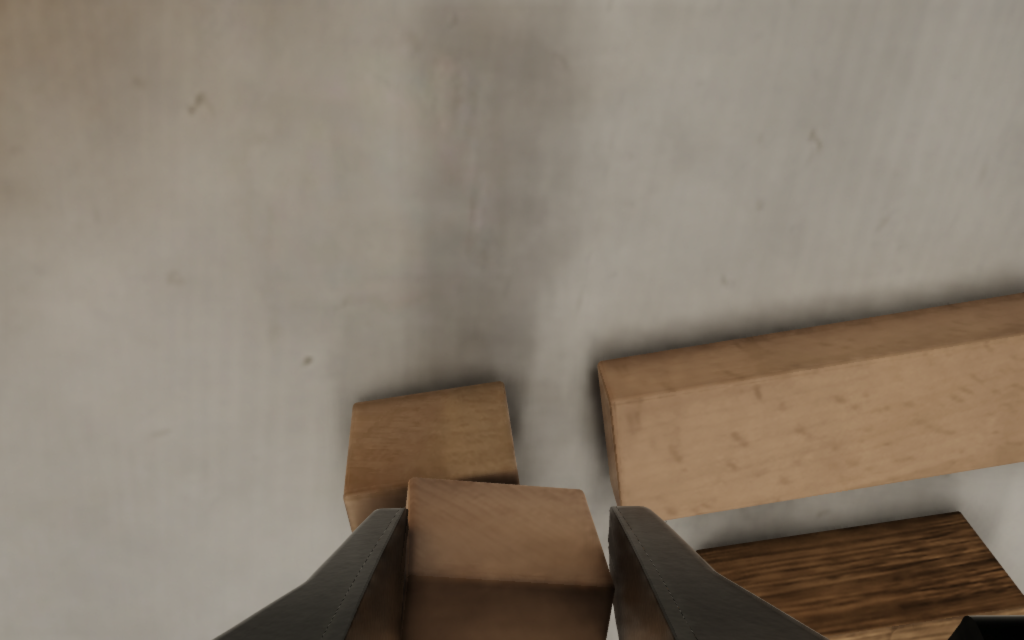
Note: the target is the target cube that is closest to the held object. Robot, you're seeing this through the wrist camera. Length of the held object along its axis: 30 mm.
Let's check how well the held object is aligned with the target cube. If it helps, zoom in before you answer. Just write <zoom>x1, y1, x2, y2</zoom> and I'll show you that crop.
<zoom>270, 130, 780, 640</zoom>
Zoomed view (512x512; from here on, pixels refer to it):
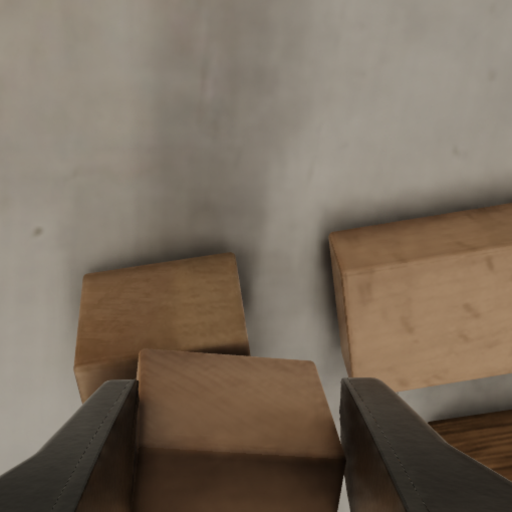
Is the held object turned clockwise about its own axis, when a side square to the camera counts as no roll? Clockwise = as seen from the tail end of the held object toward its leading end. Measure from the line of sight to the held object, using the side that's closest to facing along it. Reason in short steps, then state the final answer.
Across its leading end, its midline runs from (131, 425) to (303, 435)
Square to the camera, that would run from (131, 441) to (303, 419)
So it's rolled about 12° clockwise
=> yes
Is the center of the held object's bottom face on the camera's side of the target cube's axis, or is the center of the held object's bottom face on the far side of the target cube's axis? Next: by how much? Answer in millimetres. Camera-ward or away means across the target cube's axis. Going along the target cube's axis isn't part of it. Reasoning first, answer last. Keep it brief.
Leading end at (218, 430), target cube at (174, 423)
Gap along the axis ≈ 3.8 mm
Pushed straight on, it lands at (216, 416)
Its miss has a component of 3.6 px towards the camera
Scale that way ≈ 4.46 px/mm
Offset = 3.6 / 4.46 = 0.8 mm
=> camera's side, 0.8 mm
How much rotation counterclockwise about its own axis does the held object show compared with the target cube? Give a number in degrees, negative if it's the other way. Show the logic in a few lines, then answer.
Across its leading end, its midline runs from (131, 425) to (303, 435)
Matched to the target cube, that would run from (132, 444) to (303, 416)
So it's rolled about 15° clockwise
=> -15
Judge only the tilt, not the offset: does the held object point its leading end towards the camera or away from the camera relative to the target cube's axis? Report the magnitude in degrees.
away, 10 degrees
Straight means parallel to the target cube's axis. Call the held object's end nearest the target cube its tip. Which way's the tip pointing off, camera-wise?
Away from the camera.
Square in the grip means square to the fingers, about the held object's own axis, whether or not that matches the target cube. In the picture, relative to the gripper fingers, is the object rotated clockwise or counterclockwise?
It's rotated clockwise.
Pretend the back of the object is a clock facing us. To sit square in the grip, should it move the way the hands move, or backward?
It should move backward, 8°.
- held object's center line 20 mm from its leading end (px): (226, 500)
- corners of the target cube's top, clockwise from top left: (70, 368), (249, 341), (268, 473), (104, 499)
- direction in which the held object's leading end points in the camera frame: [-0.09, -0.31, 0.95]
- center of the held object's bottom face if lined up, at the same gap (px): (174, 437)
